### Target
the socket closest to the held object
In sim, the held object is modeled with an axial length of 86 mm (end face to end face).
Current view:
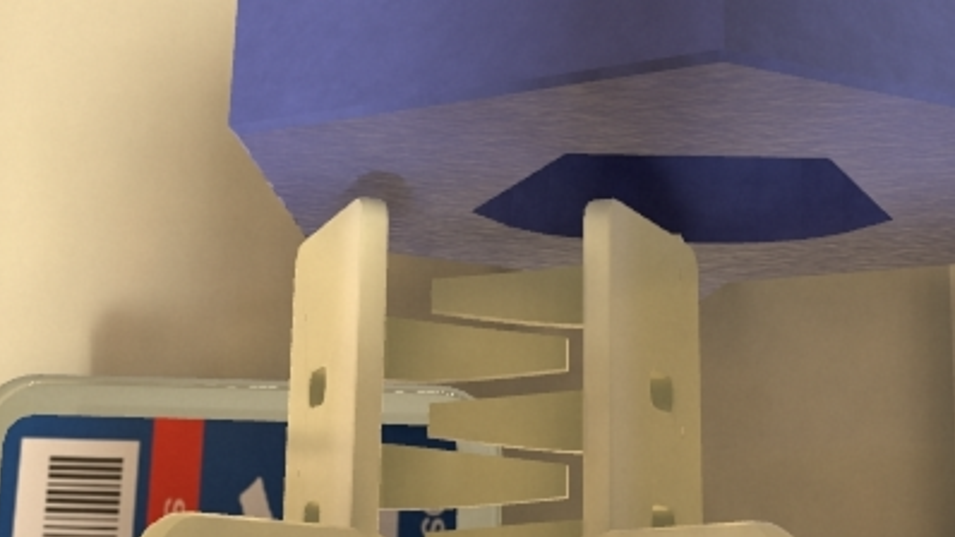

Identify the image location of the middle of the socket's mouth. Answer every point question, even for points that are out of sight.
[683, 203]
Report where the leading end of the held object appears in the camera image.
[493, 232]
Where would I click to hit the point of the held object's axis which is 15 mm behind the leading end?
[490, 419]
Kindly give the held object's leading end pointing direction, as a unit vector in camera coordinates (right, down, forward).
[0.02, -0.96, 0.28]
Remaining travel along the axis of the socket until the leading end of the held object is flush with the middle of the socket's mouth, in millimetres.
3 mm
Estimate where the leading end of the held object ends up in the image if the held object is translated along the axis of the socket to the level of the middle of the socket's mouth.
[494, 196]
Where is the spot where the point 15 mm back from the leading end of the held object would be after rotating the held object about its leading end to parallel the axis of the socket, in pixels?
[488, 419]
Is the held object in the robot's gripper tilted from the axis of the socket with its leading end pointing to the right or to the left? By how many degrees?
Left, 0.8 deg
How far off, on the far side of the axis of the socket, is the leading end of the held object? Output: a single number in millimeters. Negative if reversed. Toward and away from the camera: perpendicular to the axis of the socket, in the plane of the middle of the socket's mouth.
-1
